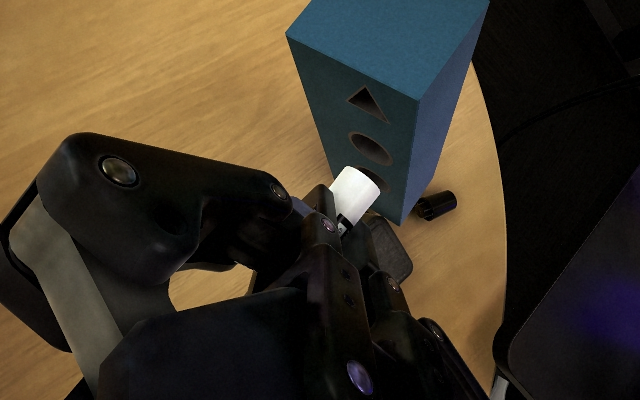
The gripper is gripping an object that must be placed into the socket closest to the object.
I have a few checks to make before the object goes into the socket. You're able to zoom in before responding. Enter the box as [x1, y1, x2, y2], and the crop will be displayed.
[290, 100, 410, 220]
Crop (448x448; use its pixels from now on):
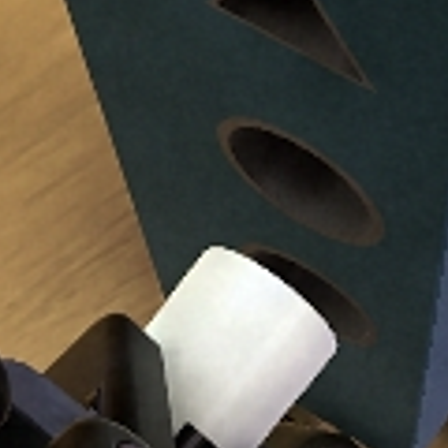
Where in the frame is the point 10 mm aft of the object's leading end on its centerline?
(217, 367)
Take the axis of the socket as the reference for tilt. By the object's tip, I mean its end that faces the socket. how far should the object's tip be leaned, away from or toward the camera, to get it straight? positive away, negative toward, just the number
+2°
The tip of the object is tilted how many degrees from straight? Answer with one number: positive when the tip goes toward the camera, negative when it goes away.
+2°
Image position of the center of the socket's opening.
(299, 183)
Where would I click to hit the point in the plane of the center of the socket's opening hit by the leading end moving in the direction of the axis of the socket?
(343, 198)
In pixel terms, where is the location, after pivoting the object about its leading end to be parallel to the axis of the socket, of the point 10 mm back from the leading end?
(221, 369)
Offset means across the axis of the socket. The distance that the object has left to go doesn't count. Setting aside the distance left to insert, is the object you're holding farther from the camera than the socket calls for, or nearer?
Nearer
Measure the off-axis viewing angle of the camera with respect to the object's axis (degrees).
76°
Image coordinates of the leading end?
(272, 298)
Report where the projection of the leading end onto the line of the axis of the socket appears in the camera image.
(229, 280)
